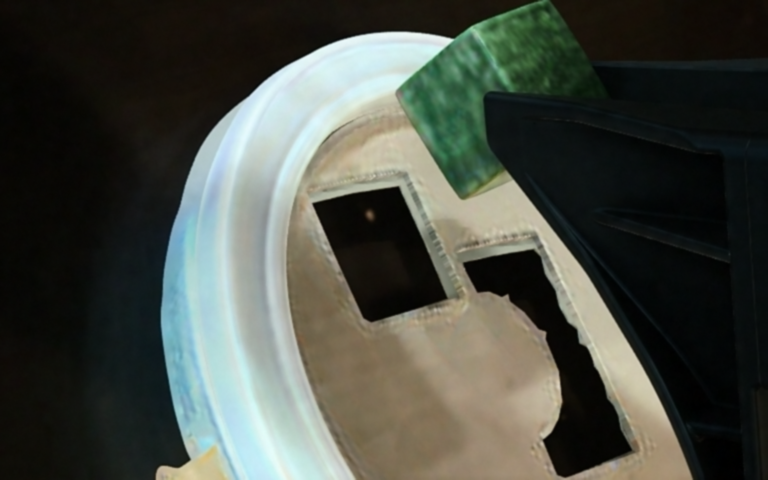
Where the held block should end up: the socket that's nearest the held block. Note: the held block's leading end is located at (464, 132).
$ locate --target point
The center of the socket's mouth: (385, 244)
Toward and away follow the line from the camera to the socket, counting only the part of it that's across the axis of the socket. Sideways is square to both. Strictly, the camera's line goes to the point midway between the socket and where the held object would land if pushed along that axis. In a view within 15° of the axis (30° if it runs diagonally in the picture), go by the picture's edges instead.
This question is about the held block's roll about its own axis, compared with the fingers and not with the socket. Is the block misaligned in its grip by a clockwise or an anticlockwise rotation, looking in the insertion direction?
Anticlockwise
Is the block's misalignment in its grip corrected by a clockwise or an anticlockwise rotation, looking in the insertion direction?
Clockwise
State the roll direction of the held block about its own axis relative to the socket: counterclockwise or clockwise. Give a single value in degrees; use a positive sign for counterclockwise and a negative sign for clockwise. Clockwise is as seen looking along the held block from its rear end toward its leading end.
6
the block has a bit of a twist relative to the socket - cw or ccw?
ccw
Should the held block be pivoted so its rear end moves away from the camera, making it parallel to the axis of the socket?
Yes
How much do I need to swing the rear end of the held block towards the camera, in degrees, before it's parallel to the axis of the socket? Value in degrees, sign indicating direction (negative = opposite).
-2
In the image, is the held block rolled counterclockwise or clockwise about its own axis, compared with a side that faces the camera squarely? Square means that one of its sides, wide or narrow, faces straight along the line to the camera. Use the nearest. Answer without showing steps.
Clockwise
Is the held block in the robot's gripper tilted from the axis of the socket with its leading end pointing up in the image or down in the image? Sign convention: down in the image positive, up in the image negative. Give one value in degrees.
3
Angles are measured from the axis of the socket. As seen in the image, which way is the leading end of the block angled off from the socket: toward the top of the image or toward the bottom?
bottom
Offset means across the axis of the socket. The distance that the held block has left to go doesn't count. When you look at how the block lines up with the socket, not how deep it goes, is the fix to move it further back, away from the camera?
Yes
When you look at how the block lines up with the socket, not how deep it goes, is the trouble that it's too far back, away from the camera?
No
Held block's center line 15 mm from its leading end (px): (506, 98)
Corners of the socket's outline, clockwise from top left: (303, 190), (404, 168), (465, 296), (365, 324)
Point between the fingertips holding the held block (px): (534, 104)
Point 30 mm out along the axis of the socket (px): (470, 188)
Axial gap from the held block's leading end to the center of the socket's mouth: 41.1 mm
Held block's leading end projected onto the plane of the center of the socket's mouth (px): (348, 211)
